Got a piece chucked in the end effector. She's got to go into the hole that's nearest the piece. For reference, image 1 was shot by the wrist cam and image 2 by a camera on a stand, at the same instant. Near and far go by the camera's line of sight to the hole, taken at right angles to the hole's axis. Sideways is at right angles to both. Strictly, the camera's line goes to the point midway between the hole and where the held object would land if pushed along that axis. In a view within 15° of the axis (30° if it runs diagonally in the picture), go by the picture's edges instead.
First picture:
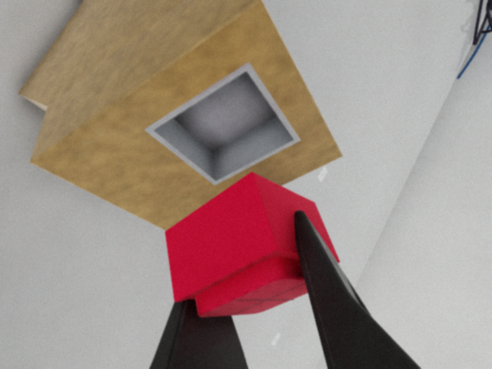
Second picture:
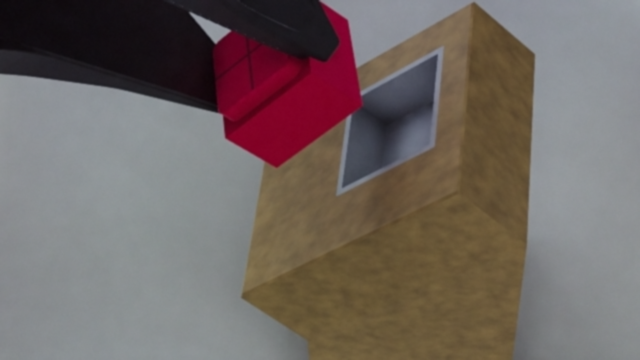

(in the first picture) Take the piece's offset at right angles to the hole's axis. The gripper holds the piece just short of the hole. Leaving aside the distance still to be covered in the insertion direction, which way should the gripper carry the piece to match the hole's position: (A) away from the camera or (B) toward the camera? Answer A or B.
B
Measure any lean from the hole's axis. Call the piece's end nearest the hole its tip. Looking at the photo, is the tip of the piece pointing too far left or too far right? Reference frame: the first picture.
It's pointing too far left.
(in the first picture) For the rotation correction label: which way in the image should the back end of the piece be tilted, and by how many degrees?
Left, 4°
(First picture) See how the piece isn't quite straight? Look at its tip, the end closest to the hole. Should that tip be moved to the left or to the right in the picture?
Right
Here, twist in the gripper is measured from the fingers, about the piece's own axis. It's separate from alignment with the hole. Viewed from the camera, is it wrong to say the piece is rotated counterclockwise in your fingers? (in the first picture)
No
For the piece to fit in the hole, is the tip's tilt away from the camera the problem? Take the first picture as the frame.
No
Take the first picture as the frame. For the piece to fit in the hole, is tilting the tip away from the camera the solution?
Yes
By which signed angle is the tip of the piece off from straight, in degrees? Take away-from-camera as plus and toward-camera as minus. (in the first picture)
-6°
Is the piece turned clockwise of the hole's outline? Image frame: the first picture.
No.
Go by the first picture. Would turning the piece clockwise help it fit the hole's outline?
Yes.
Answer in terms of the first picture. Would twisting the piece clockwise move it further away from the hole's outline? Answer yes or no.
No
